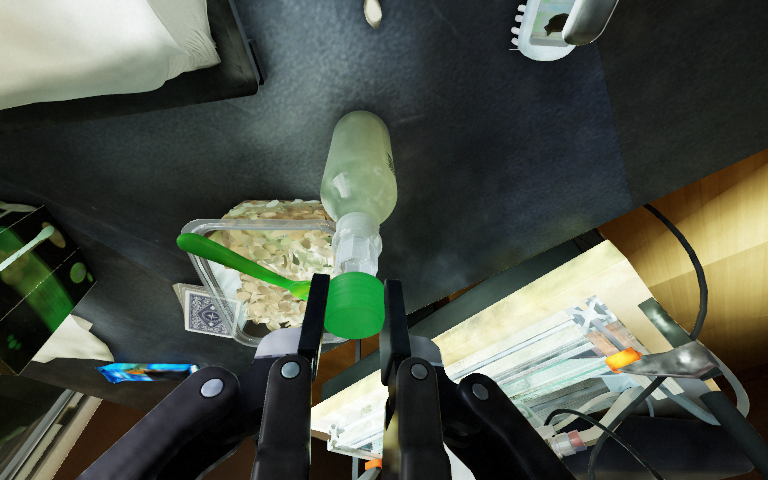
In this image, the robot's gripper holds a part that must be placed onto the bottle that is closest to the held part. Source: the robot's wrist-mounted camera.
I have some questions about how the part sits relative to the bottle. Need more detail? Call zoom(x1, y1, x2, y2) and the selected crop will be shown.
zoom(300, 220, 400, 320)
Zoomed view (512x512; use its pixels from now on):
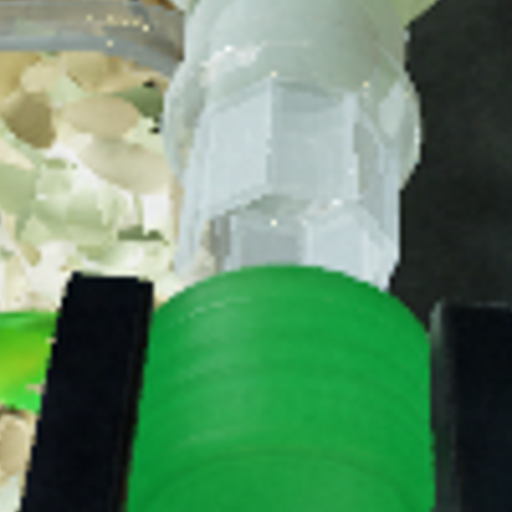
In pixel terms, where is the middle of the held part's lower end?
[283, 350]
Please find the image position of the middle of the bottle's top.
[286, 263]
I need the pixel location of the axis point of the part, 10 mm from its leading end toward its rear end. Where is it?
[280, 448]
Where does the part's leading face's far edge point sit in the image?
[279, 438]
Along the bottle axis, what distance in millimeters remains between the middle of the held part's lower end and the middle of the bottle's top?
8.7 mm
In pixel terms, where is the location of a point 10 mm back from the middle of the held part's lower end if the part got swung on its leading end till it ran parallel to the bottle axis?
[279, 445]
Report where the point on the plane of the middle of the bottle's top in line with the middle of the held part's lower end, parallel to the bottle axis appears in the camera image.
[286, 276]
